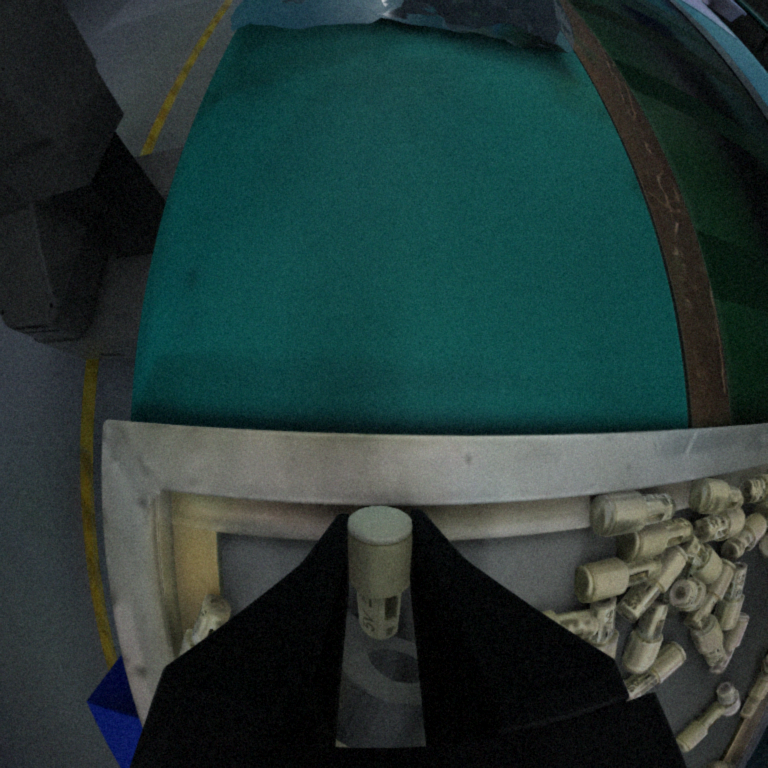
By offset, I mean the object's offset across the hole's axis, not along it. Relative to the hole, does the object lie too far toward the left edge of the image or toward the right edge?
It lies too far toward the left edge.
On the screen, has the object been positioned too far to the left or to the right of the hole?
It has been positioned too far to the left.
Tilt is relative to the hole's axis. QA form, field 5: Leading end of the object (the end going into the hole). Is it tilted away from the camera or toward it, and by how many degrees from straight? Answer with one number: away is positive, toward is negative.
25°
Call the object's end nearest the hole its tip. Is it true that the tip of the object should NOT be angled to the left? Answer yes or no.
no
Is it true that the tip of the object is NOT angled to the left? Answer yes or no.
yes
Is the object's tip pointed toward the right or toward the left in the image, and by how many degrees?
Toward the right, 12°
